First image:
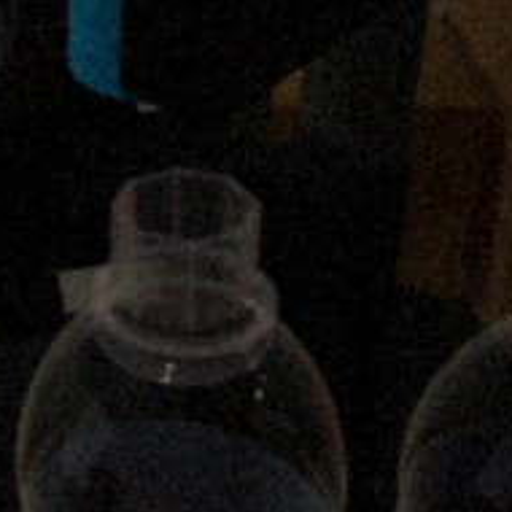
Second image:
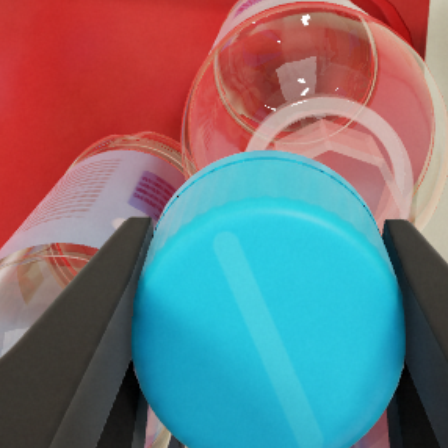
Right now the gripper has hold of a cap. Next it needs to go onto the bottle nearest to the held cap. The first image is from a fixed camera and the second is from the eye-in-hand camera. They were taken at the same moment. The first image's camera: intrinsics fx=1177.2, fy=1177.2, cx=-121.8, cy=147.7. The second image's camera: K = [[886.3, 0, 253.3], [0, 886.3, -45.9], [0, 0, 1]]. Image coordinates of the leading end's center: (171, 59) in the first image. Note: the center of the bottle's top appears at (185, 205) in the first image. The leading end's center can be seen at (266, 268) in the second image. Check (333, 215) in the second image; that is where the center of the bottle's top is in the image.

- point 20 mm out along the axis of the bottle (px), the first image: (188, 97)
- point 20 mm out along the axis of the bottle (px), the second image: (345, 261)
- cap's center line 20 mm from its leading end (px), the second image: (268, 340)
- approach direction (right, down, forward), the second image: [0.01, -0.02, 1.00]
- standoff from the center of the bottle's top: 31.7 mm
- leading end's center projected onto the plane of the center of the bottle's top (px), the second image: (266, 195)
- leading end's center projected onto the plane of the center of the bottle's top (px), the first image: (167, 241)

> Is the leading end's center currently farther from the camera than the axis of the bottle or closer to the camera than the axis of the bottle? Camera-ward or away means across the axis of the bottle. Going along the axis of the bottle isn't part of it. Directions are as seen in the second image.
closer

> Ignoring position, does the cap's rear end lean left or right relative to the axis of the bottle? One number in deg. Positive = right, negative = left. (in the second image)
0

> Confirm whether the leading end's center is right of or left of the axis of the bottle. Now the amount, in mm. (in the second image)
left, 10.3 mm

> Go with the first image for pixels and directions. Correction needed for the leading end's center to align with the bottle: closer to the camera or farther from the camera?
farther
